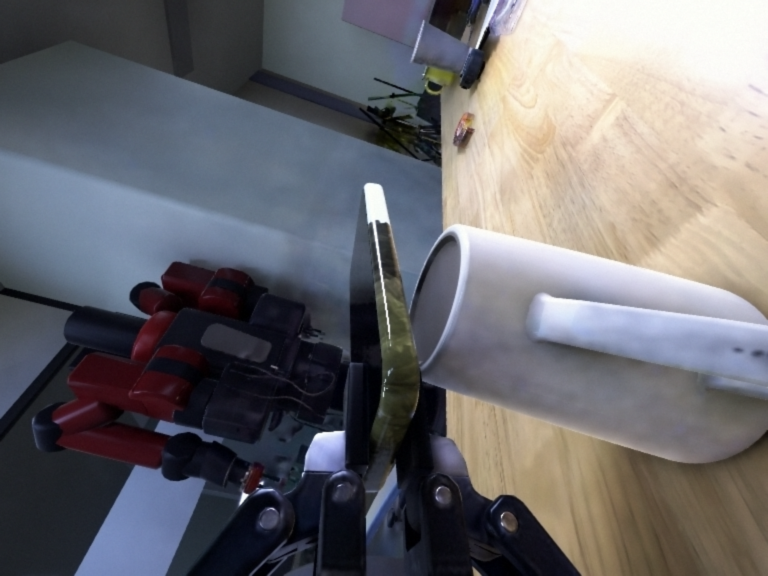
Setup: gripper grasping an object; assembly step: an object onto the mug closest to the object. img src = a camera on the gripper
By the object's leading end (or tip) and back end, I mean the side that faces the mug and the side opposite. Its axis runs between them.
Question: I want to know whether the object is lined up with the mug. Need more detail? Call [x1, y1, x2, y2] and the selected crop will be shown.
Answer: [210, 70, 650, 510]
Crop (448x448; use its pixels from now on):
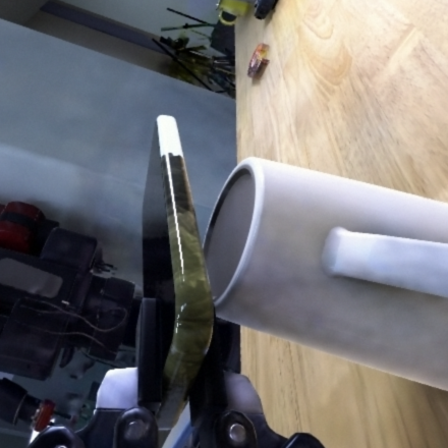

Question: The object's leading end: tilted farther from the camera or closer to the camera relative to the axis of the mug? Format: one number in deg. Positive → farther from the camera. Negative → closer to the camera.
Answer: 2

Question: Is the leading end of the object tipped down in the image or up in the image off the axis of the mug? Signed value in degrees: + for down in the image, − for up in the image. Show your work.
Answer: Leading end at x=176, y=241
10 mm back along its center line: x=156, y=239
If it were straight, that would be at x=156, y=235
The difference has a component of 3.8 px down in the image
At about 2.06 px/mm, that's 3.8 / 2.06 = 1.8 mm
Its back end leans asin(1.8 / 10) = 10° that way, so its leading end points up in the image
Final answer: -10

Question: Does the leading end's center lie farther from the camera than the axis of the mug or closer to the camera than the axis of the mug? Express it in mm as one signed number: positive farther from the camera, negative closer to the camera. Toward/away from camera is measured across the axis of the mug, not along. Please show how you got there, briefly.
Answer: Leading end at x=176, y=241, mug at x=223, y=233
Gap along the axis ≈ 14.9 mm
Pushed straight on, it lands at x=205, y=249
Its miss has a component of 13.3 px farther from the camera
Scale that way ≈ 0.55 px/mm
Offset = 13.3 / 0.55 = 24.2 mm
Final answer: 24.2
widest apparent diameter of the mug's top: 162 px
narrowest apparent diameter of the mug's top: 46 px
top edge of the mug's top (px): x=244, y=157
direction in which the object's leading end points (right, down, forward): [0.98, 0.09, 0.18]
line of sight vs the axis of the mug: 74°
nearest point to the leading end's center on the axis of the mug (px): x=190, y=224
